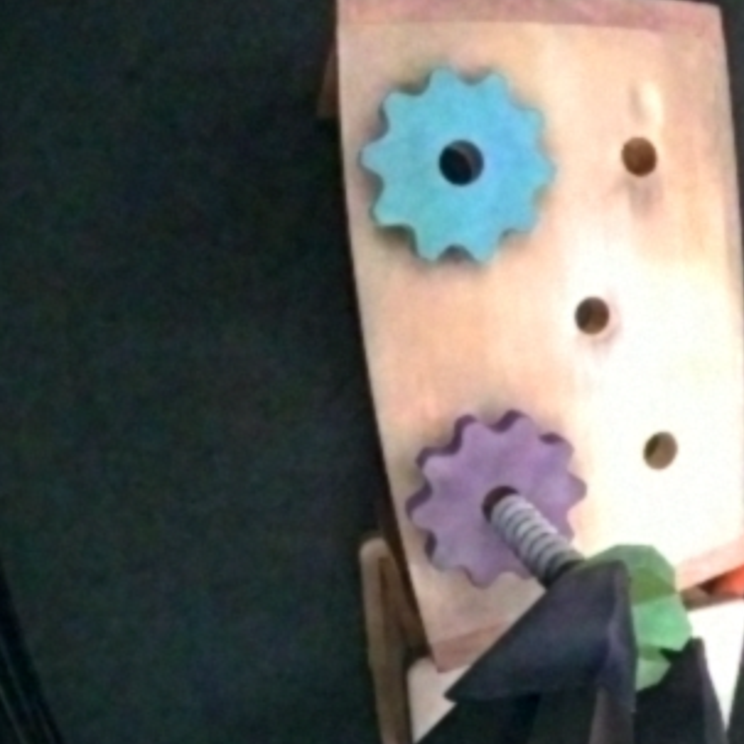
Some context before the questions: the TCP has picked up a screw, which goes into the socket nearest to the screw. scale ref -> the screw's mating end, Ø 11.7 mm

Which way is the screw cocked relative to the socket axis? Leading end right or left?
left
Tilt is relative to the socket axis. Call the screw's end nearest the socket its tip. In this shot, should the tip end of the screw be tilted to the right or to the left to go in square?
It should be tilted to the right.
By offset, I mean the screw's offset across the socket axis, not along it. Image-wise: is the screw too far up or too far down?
Too far up
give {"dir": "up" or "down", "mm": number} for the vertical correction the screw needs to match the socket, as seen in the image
{"dir": "down", "mm": 5.6}
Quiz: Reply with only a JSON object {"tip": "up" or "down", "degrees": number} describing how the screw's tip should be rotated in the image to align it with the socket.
{"tip": "down", "degrees": 9}
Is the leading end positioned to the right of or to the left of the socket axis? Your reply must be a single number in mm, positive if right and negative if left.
-3.8
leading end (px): [508, 510]
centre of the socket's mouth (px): [502, 506]
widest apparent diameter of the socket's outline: 42 px
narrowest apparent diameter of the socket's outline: 37 px
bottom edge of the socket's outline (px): [503, 525]
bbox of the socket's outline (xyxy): [482, 486, 522, 525]
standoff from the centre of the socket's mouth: 16.7 mm
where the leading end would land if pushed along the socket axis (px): [488, 489]
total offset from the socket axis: 6.8 mm
